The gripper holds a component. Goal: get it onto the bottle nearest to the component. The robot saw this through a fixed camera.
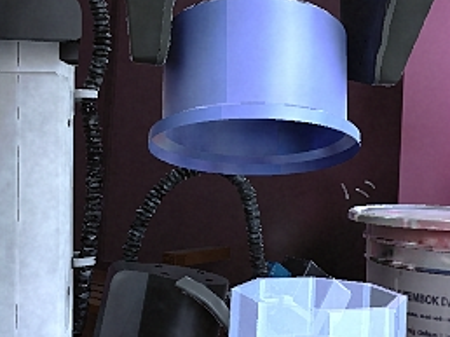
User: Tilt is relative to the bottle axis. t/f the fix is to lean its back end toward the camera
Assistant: true
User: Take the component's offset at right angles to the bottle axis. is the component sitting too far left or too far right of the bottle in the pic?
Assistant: too far left
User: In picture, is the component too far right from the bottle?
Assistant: No
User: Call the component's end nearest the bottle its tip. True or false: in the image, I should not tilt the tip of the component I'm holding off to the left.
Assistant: False
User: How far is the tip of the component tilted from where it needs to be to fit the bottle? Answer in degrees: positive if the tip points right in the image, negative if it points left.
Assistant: +3°
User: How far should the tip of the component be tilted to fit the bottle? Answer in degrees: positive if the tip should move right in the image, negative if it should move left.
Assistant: -3°
